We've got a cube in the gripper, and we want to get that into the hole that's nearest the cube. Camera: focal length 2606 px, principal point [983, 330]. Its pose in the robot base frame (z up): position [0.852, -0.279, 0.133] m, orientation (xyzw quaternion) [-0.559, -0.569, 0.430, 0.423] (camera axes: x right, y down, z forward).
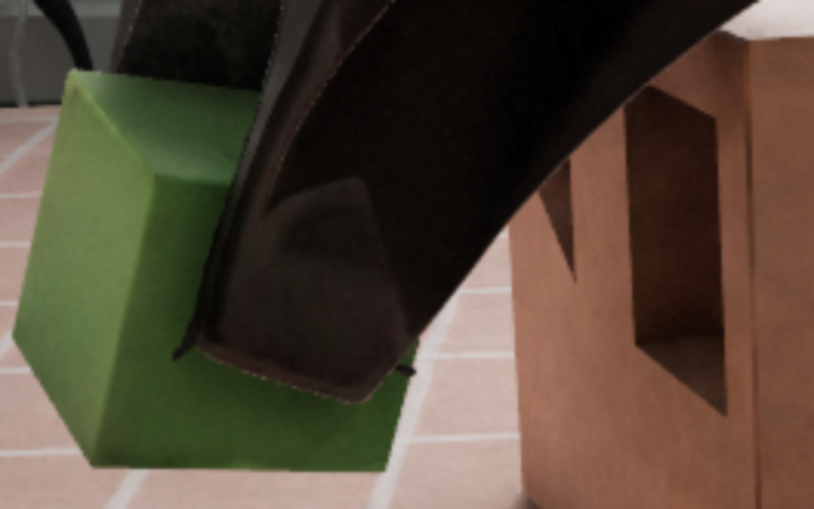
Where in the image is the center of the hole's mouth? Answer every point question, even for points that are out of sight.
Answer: [672, 239]

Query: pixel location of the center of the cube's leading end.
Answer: [368, 283]

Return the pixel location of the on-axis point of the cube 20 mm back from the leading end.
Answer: [206, 267]

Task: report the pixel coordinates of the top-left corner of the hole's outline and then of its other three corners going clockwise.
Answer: [622, 71], [717, 117], [727, 418], [633, 345]

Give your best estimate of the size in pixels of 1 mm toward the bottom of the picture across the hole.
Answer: 8.2

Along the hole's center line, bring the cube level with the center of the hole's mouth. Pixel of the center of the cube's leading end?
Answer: [654, 252]

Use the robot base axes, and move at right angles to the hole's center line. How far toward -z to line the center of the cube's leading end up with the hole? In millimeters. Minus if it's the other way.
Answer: -3.3

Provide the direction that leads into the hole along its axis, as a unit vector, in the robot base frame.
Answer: [-0.44, 0.90, 0.00]

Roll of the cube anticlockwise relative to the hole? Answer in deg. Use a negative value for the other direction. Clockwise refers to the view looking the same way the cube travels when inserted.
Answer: -11

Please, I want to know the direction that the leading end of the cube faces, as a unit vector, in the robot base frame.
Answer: [-0.58, 0.78, -0.24]

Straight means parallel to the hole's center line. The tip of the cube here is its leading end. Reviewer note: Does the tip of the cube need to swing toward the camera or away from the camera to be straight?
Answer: The tip needs to swing 14° toward the camera.

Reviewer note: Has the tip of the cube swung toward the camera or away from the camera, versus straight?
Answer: The tip has swung 14° away from the camera.

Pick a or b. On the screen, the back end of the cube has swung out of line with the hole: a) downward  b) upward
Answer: b

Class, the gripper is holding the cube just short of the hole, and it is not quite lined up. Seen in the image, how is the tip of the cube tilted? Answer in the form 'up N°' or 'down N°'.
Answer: down 11°

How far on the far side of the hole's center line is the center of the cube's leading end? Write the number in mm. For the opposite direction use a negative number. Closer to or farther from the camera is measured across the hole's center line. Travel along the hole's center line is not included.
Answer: +8.0

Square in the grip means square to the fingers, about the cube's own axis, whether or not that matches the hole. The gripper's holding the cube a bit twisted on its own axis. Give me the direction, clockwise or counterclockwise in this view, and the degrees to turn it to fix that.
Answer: Counterclockwise, 4°

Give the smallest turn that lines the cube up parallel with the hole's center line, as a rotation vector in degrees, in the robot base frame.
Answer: [12, 6, -10]
